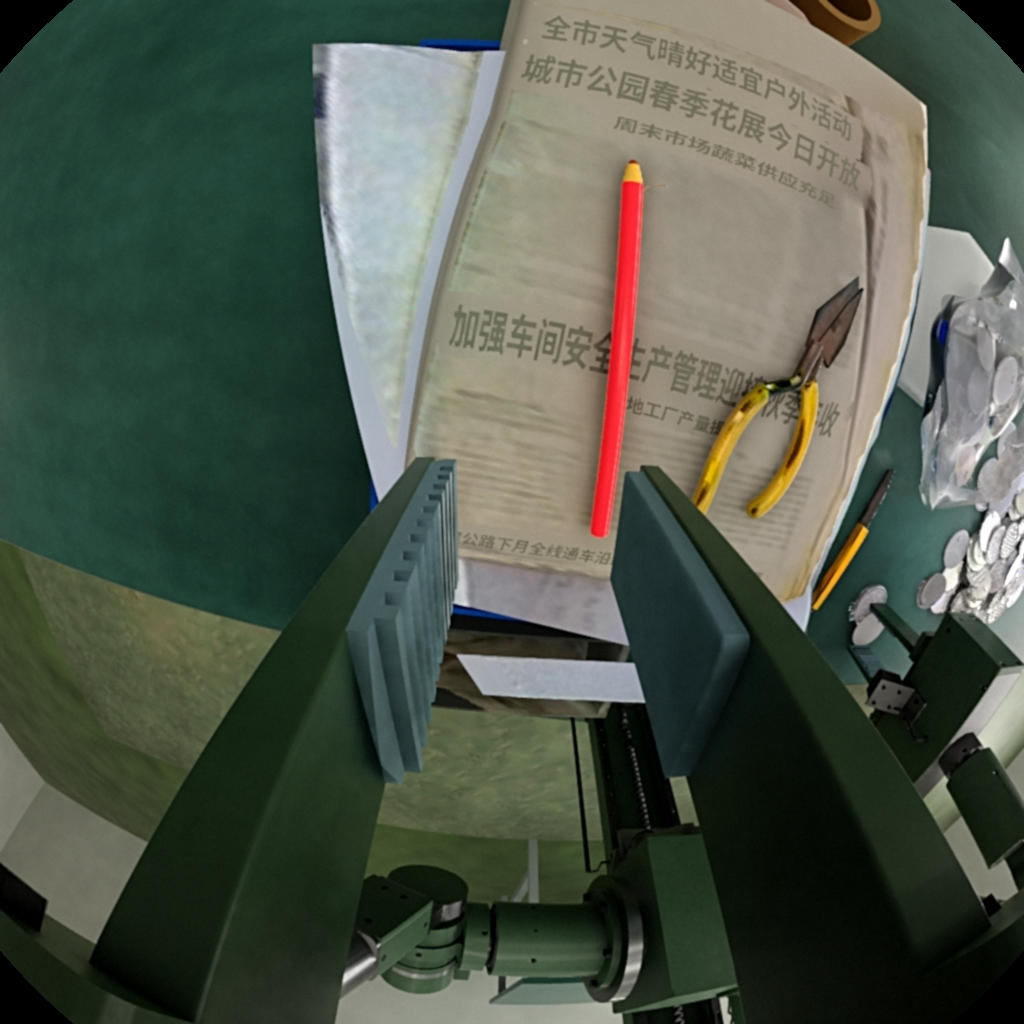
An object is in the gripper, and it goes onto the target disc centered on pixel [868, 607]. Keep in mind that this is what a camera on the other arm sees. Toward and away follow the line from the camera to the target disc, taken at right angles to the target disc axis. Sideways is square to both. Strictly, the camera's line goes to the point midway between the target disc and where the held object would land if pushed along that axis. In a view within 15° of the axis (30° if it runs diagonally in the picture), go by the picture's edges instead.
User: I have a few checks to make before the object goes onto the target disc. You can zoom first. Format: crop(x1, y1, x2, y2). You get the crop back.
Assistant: crop(800, 570, 910, 680)
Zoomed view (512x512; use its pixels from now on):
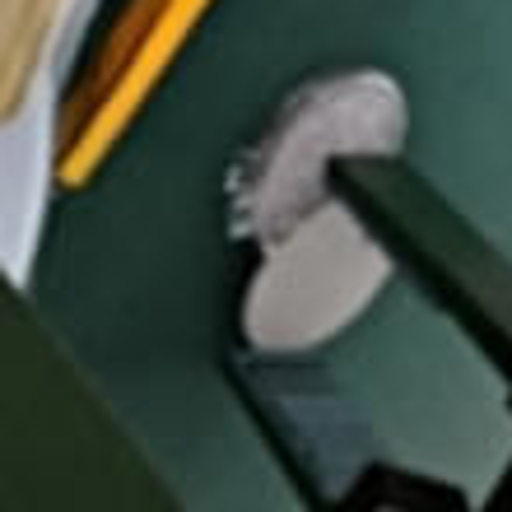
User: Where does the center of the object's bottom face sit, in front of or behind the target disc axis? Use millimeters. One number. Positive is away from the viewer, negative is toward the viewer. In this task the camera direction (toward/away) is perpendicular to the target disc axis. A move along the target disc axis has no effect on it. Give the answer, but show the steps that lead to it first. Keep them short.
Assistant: Leading end at [317, 265], target disc at [319, 172]
Gap along the axis ≈ 2.1 mm
Pushed straight on, it lands at [312, 259]
Its miss has a component of 53.4 px away from the viewer
Scale that way ≈ 2.58 px/mm
Offset = 53.4 / 2.58 = 20.7 mm
So: 20.7
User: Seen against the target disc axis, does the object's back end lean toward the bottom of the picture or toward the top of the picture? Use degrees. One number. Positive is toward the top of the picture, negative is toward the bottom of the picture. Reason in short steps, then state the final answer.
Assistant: Leading end at [317, 265]
10 mm back along its center line: [341, 294]
If it were straight, that would be at [342, 294]
The difference has a component of 0.7 px toward the bottom of the picture
At about 4.87 px/mm, that's 0.7 / 4.87 = 0.1 mm
Its back end leans asin(0.1 / 10) = 1° that way, so its leading end points toward the top of the picture
So: -1
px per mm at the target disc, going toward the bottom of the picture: 4.9
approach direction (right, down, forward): [0.01, -0.41, 0.91]
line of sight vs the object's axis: 57°
